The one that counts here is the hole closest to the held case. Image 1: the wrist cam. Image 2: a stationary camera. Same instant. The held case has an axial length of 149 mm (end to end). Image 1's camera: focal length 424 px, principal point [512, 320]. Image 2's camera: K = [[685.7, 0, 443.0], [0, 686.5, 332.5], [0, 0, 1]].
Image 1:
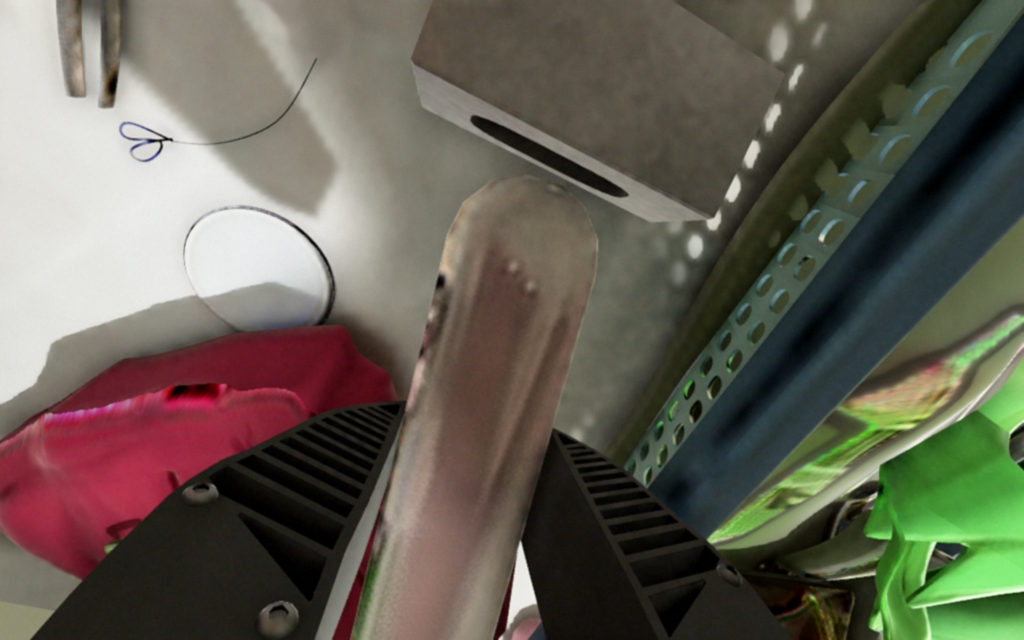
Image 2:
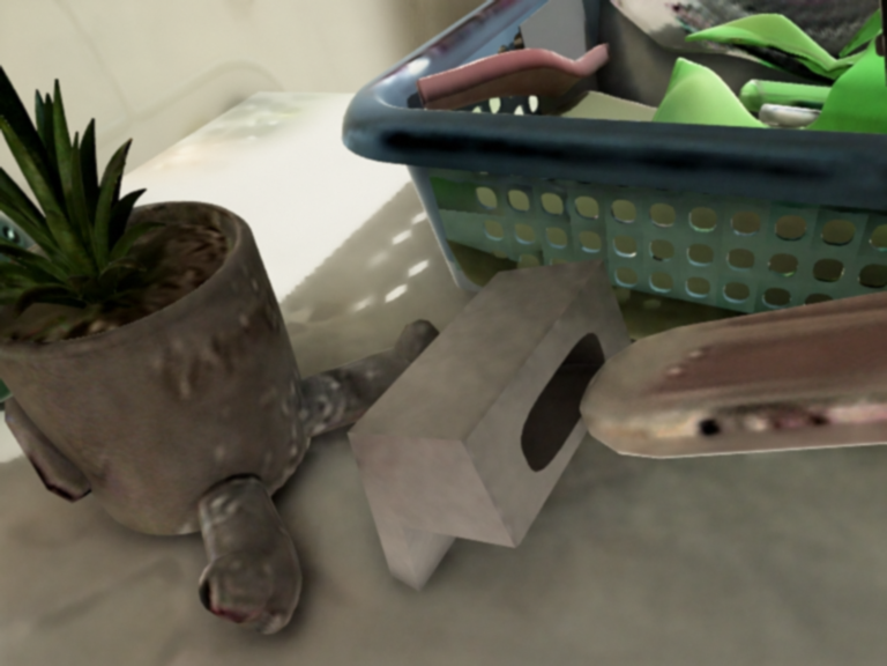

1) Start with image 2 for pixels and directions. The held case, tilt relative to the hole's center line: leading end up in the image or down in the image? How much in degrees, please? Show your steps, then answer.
Leading end at [587, 397]
30 mm back along its center line: [747, 377]
If it were straight, that would be at [745, 399]
The difference has a component of 22.5 px up in the image
At about 5.86 px/mm, that's 22.5 / 5.86 = 3.8 mm
Its tail end leans asin(3.8 / 30) = 7° that way, so its leading end points down in the image
Answer: down, 7 deg
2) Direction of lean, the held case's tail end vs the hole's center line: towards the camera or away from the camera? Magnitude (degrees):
away, 5 deg
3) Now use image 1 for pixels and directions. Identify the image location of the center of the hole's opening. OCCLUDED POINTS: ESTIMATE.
[551, 159]
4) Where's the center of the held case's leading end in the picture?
[542, 180]
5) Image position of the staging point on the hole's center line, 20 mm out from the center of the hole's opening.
[513, 247]
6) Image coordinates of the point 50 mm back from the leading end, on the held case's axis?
[485, 400]
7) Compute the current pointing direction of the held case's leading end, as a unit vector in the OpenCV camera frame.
[0.25, -0.96, -0.12]
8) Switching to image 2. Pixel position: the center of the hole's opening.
[566, 397]
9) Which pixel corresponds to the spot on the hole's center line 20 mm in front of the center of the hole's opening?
[661, 399]
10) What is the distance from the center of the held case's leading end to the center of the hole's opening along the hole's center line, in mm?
4.7 mm
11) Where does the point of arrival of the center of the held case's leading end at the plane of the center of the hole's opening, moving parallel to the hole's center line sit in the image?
[567, 397]
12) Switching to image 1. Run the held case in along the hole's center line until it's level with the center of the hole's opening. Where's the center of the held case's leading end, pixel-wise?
[551, 159]
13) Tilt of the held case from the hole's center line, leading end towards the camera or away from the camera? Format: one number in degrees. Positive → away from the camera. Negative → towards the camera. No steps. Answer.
1
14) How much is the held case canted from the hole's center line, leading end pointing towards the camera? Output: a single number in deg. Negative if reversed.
-1
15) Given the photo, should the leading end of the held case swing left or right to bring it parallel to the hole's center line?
right
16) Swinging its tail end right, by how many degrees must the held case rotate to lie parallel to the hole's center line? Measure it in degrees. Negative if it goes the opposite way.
-9
